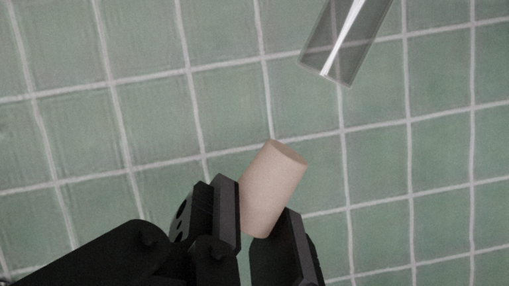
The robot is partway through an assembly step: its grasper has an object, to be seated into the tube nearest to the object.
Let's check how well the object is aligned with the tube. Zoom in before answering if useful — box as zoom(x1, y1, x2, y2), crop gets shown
zoom(180, 60, 400, 280)
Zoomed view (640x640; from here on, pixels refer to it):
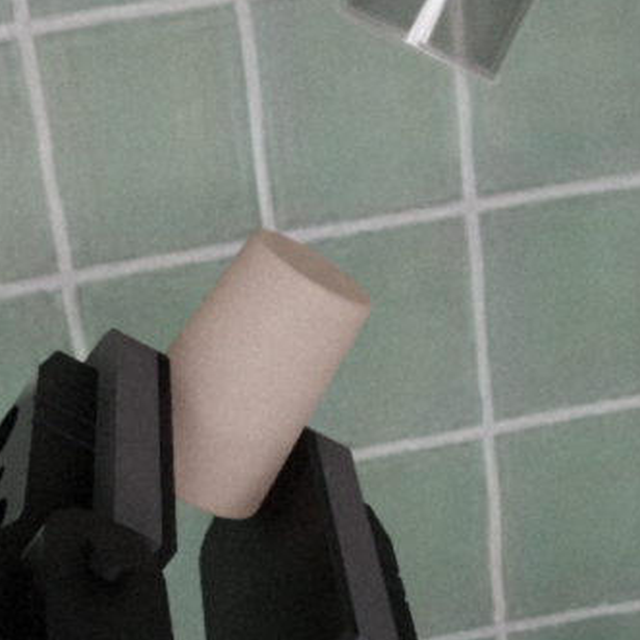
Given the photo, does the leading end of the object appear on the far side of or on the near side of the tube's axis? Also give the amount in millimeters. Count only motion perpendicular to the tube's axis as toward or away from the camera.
Unclear from this view: somewhere between 18.0 mm to the near side and 5.0 mm to the far side. A closer look or another angle would help.
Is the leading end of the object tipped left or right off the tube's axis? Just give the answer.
Right
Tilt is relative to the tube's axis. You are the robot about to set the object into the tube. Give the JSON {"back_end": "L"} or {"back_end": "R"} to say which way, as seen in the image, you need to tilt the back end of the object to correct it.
{"back_end": "R"}
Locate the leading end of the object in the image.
(314, 265)
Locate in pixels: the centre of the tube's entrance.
(413, 48)
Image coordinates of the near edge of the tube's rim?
(411, 51)
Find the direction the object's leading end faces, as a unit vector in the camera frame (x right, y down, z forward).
[0.52, -0.83, -0.21]
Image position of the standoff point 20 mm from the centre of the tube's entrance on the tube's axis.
(334, 212)
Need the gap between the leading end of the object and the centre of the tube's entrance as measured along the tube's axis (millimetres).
25.5 mm
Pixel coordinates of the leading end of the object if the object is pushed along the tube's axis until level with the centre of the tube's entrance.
(417, 52)
